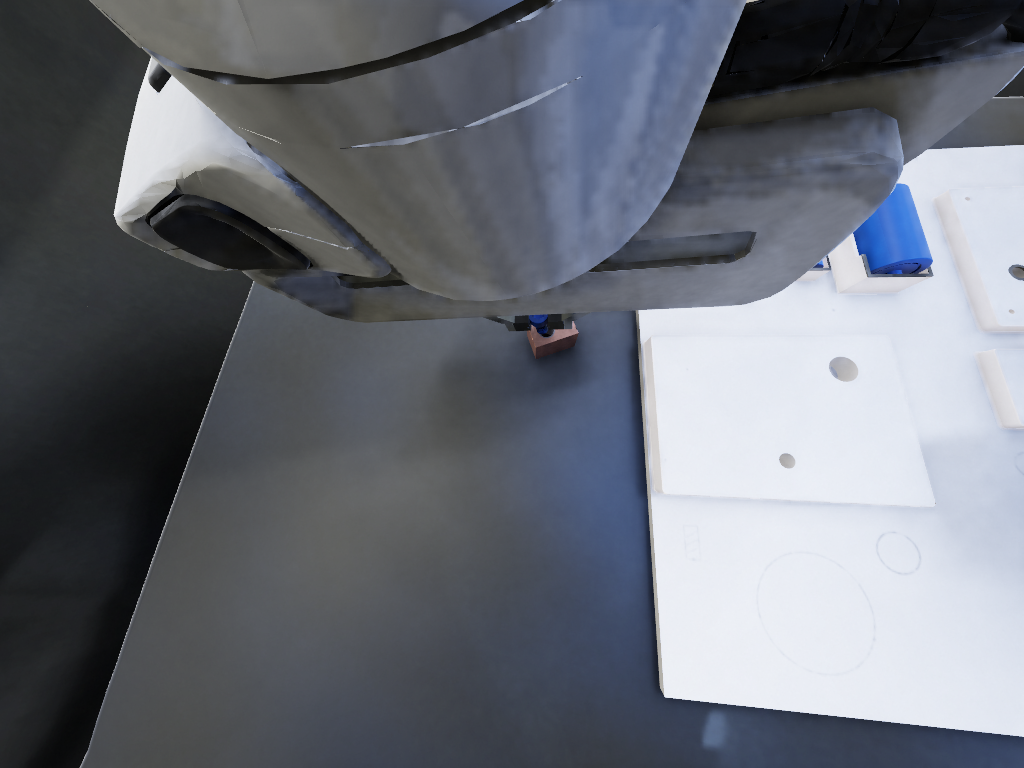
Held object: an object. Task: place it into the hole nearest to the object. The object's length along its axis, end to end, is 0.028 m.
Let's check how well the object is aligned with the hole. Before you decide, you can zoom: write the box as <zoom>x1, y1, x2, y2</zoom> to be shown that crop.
<zoom>500, 270, 600, 370</zoom>
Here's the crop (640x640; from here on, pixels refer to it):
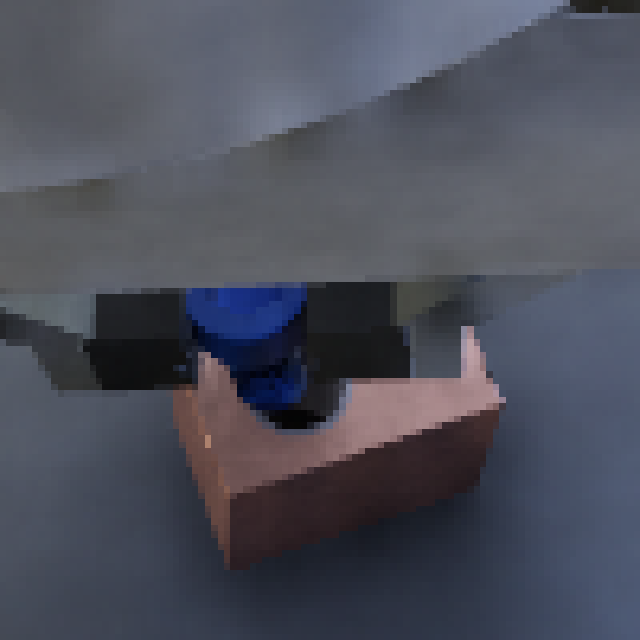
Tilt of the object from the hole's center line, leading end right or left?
right
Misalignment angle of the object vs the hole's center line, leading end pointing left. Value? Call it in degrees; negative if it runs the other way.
-5
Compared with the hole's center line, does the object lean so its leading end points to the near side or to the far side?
far side
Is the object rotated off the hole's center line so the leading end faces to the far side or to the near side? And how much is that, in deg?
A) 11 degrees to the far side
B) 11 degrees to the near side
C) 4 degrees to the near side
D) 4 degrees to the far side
D
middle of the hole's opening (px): (298, 388)
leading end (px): (272, 378)
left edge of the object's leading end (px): (233, 377)
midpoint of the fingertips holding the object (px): (260, 319)
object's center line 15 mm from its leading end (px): (261, 327)
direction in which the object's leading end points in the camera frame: [0.17, 0.17, 0.97]
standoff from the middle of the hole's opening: 2.3 mm
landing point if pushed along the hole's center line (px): (271, 386)
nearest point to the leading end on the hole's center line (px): (299, 379)
